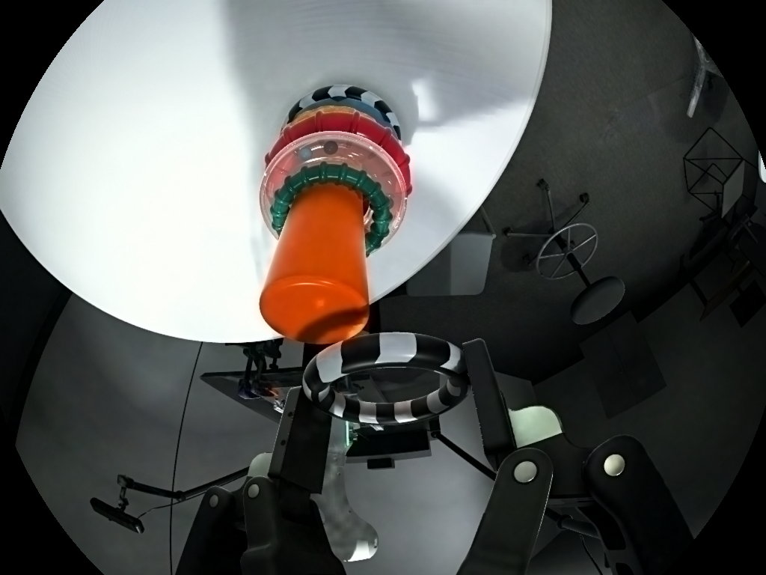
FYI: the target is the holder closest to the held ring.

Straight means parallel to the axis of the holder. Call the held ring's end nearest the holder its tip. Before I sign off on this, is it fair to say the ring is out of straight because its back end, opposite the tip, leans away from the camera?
No

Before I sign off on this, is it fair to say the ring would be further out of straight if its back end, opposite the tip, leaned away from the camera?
No

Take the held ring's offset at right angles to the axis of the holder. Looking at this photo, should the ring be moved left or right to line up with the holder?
It should be moved left.

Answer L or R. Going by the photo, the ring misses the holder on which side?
R

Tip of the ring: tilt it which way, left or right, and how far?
2° to the left

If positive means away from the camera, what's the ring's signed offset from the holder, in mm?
+12.0 mm

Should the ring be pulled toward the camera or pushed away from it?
pulled
